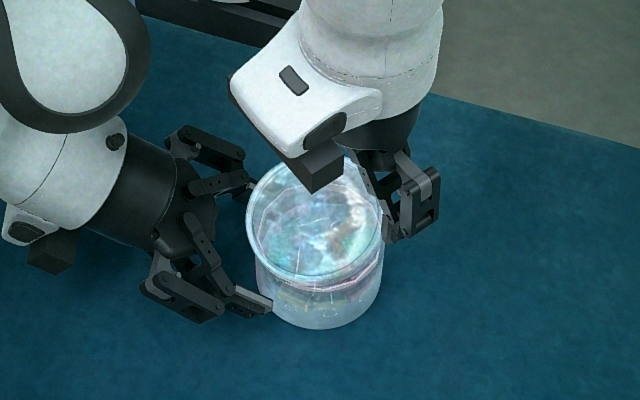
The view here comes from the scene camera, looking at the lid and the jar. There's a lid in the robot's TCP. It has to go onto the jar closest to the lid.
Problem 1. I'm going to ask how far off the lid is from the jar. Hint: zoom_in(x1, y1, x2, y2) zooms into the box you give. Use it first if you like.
zoom_in(190, 90, 460, 360)
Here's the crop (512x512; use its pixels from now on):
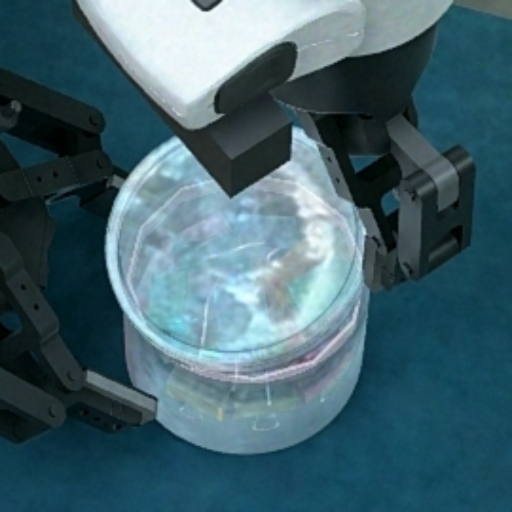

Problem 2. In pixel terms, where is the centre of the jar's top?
(246, 273)

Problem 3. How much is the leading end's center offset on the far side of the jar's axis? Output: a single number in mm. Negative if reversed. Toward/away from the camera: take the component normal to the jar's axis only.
-3

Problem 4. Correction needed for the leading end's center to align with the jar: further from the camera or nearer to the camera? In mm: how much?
Further, 3 mm

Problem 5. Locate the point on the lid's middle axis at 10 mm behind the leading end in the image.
(237, 240)

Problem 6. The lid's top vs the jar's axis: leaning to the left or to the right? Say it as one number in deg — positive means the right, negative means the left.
-8

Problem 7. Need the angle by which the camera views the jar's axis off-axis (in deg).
30°

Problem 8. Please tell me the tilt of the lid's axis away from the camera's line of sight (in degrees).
23°

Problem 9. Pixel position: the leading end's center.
(241, 250)

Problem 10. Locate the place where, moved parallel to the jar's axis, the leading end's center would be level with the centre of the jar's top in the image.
(240, 280)

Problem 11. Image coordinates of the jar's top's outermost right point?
(365, 277)

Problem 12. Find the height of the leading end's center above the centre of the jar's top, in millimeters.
24 mm

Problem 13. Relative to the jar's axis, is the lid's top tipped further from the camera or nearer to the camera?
Nearer

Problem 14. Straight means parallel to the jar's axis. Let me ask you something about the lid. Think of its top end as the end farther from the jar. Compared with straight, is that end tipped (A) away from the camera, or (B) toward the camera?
B

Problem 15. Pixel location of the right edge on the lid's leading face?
(373, 247)
